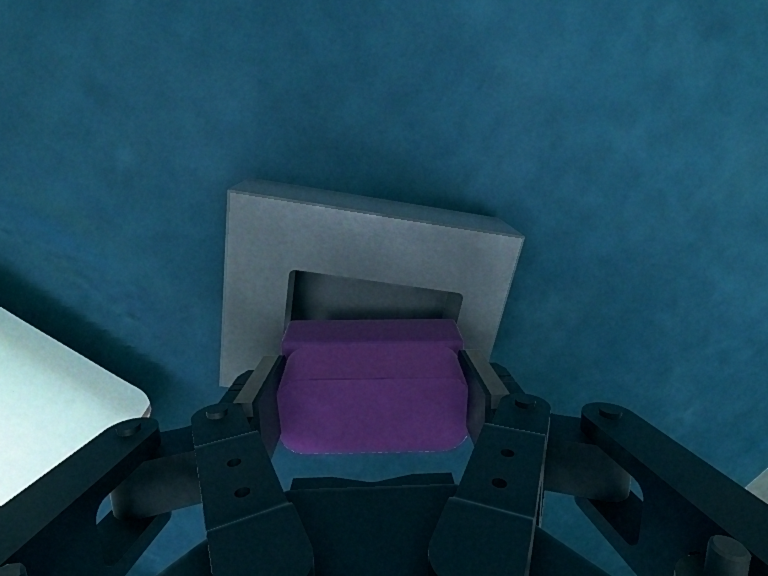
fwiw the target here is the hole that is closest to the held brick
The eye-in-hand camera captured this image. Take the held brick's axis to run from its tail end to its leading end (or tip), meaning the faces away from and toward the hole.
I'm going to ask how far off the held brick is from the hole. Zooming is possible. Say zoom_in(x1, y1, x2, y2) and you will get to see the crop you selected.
zoom_in(170, 190, 500, 520)
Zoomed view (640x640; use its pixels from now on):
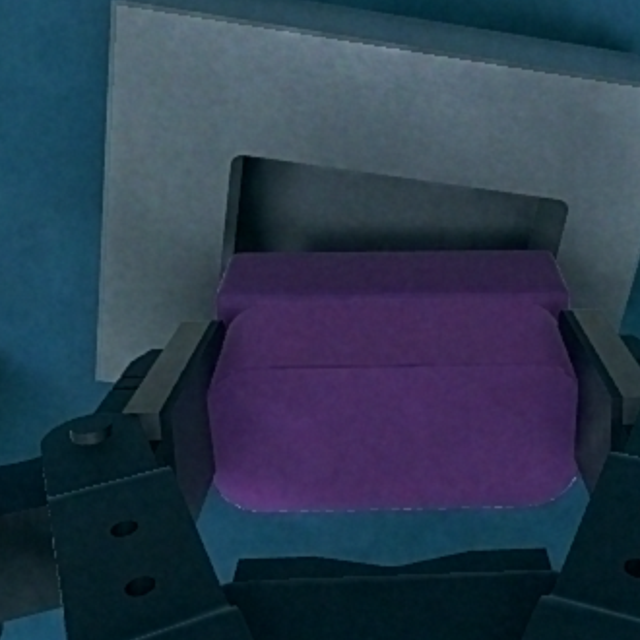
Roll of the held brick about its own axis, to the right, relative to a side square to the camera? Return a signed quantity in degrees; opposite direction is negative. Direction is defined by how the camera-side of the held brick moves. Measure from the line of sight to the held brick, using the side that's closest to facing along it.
1
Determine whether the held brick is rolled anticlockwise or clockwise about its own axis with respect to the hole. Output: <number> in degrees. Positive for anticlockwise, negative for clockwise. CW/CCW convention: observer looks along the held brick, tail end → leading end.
9
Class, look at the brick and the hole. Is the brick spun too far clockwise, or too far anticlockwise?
anticlockwise
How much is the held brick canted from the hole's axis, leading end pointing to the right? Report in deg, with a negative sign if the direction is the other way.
1
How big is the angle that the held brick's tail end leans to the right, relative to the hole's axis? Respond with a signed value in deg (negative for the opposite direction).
-1
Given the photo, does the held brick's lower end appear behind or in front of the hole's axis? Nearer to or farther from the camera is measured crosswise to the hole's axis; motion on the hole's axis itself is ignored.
behind
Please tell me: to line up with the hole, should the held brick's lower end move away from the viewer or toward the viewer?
toward
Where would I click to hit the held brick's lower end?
(392, 321)
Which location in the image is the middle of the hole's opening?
(391, 257)
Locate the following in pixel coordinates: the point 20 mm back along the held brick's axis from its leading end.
(394, 376)
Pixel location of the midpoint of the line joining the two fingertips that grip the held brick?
(393, 369)
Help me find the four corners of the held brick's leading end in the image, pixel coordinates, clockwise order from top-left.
(228, 252), (554, 249), (544, 384), (239, 389)
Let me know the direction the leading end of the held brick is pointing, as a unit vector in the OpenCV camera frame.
[-0.04, -0.37, 0.93]
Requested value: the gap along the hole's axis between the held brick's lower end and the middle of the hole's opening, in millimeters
3.4 mm
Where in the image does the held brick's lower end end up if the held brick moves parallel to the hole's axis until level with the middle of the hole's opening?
(392, 313)
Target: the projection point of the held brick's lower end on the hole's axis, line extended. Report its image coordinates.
(391, 264)
